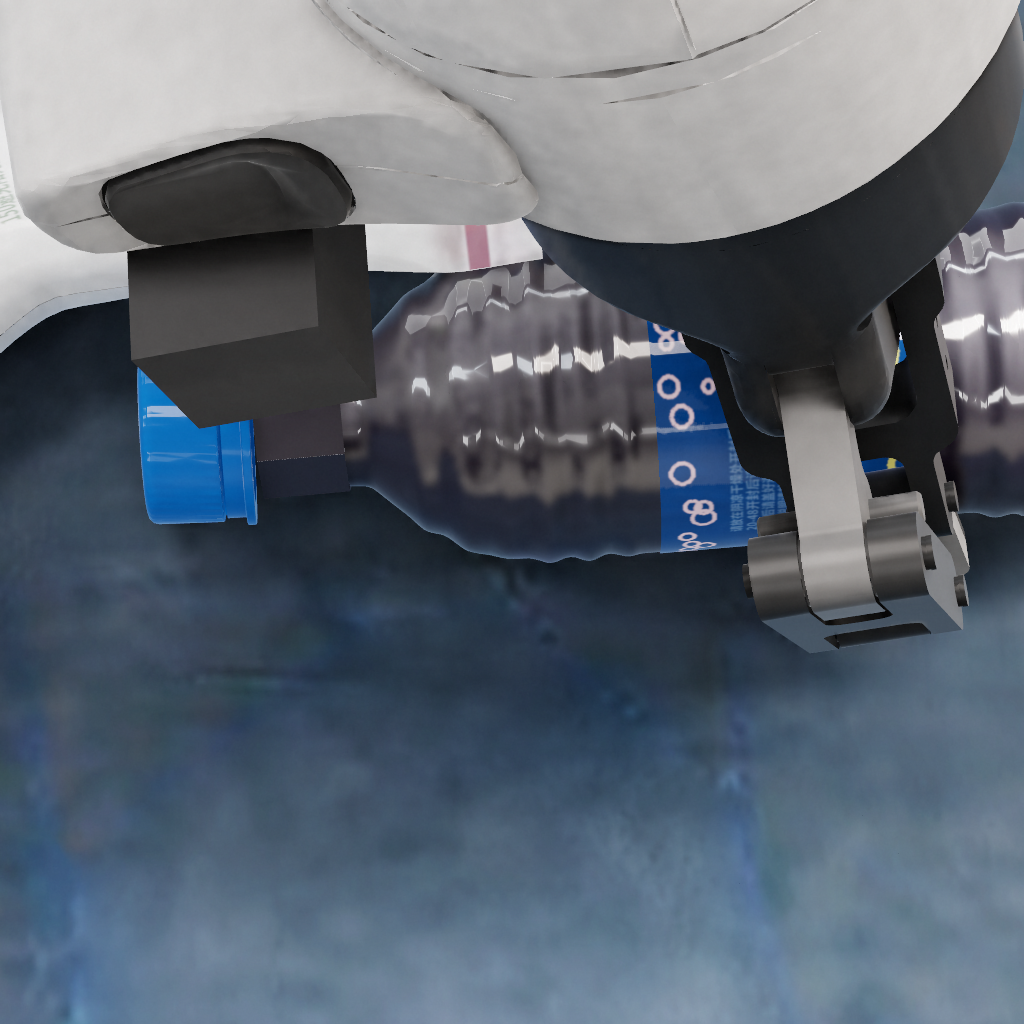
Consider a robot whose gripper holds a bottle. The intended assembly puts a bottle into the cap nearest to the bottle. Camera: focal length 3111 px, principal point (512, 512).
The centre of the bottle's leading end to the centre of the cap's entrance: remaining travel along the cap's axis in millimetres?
1.4 mm
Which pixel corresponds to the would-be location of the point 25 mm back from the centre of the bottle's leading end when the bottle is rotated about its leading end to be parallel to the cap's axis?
(404, 416)
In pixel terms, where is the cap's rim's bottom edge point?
(255, 503)
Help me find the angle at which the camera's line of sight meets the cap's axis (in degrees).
89°
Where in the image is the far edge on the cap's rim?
(253, 430)
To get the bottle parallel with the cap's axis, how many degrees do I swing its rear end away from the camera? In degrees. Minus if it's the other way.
3
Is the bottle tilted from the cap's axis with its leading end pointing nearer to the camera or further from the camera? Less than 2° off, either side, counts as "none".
Further
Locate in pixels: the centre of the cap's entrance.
(251, 430)
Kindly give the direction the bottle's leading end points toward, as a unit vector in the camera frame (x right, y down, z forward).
[-1.00, 0.09, 0.00]
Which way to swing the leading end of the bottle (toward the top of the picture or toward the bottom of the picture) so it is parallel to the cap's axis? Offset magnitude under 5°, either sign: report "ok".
ok
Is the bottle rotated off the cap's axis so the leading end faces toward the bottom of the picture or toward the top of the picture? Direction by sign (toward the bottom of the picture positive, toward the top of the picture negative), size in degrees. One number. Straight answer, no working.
2
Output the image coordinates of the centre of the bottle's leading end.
(258, 425)
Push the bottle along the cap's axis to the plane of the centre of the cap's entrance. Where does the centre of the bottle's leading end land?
(250, 425)
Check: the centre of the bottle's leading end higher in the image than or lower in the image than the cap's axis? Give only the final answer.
Higher
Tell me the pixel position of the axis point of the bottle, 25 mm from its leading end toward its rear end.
(403, 412)
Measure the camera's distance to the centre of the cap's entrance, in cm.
53.9 cm
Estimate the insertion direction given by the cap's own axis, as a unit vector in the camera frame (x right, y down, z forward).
[-1.00, 0.06, -0.06]
